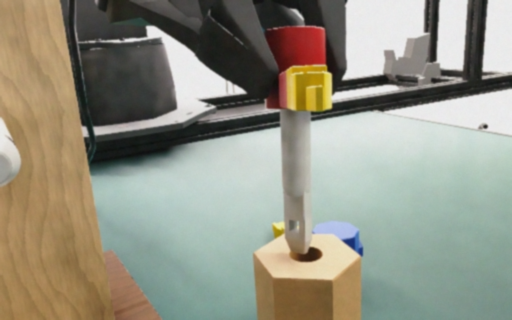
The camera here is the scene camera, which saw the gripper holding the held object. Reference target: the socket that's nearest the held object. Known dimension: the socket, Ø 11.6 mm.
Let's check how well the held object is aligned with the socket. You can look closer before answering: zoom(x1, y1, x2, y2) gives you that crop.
zoom(230, 150, 380, 300)
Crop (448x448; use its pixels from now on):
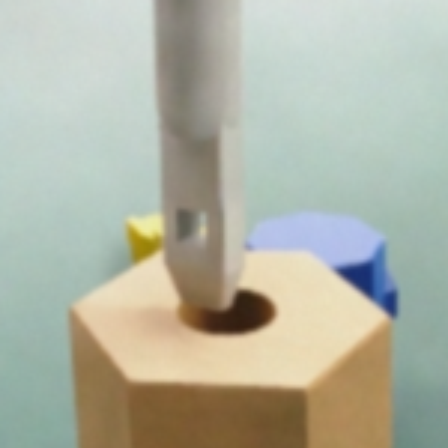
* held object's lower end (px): [205, 305]
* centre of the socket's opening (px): [226, 310]
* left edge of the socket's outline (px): [176, 311]
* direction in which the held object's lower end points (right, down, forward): [0.04, 0.99, 0.14]
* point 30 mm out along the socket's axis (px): [218, 65]
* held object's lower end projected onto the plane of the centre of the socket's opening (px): [205, 316]
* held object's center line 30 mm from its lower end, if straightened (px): [195, 57]
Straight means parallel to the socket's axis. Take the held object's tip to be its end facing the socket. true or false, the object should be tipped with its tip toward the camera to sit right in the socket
false
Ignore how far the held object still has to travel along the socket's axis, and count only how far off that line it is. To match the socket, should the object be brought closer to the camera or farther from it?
Farther
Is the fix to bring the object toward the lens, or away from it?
Away from the lens, 1.2 mm.
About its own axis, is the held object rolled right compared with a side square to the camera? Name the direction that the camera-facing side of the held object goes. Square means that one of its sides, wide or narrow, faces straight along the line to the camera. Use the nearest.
no
